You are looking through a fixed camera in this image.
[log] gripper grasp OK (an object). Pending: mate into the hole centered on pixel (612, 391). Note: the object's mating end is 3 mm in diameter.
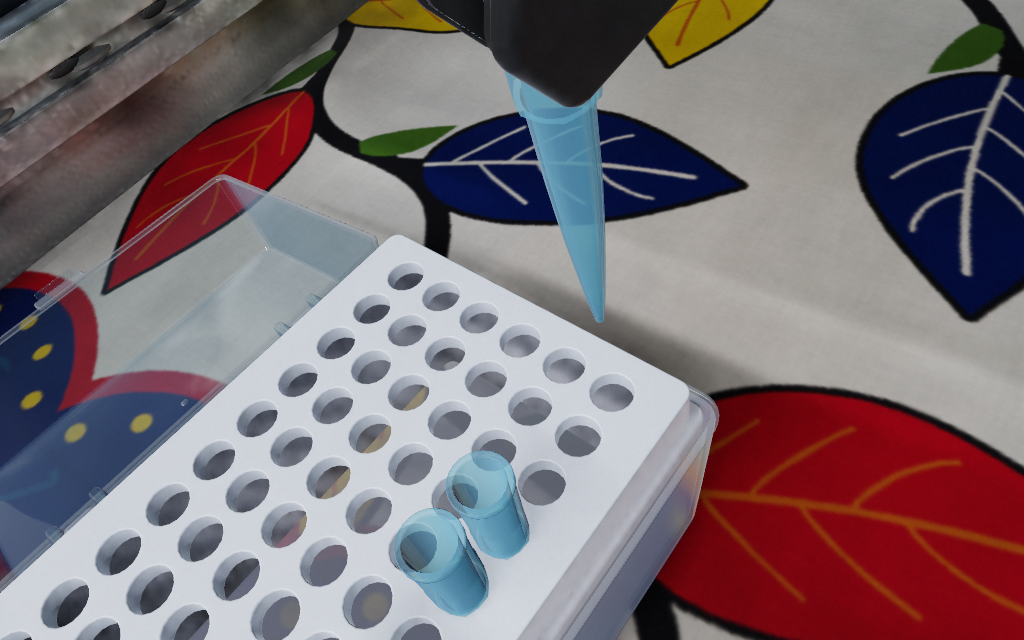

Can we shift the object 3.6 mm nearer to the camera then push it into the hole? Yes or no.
No. Swing the object's top 2° to the right and 12° further from the camera, pivoting on its leading end. Then make that move, and slide it straight in.
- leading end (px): (599, 318)
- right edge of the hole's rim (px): (634, 390)
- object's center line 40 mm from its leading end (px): (571, 166)
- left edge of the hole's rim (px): (589, 392)
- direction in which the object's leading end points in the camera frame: [0.19, 0.42, 0.89]
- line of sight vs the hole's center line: 31°
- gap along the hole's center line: 17.0 mm
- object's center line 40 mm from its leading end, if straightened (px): (582, 112)
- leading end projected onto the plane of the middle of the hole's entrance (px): (604, 374)
